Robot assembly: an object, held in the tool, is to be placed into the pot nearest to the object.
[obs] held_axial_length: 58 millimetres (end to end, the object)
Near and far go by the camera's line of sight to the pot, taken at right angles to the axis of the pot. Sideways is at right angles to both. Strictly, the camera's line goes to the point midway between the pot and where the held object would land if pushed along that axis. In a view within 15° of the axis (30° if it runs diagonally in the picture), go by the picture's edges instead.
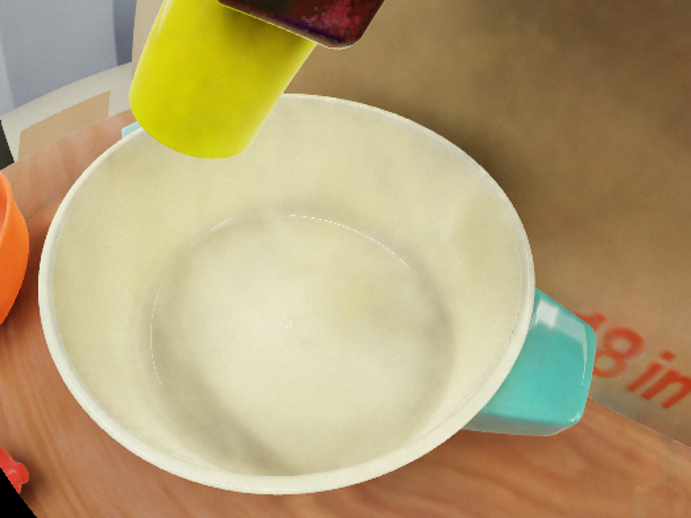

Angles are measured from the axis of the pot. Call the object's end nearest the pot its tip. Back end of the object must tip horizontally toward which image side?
Left
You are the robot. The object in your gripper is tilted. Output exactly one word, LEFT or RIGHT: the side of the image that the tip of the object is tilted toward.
LEFT
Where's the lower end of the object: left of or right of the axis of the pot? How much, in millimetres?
left, 17.9 mm
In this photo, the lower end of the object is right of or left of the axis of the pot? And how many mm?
left, 17.9 mm
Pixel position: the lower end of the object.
(193, 109)
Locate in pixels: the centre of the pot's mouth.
(279, 194)
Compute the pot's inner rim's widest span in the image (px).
479 px
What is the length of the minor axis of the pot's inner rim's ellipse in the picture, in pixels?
376 px
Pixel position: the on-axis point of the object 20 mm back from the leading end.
(236, 25)
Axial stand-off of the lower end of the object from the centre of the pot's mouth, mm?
21.3 mm
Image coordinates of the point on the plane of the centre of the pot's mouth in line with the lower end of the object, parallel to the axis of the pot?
(205, 191)
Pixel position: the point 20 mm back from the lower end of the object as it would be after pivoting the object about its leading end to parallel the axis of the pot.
(189, 12)
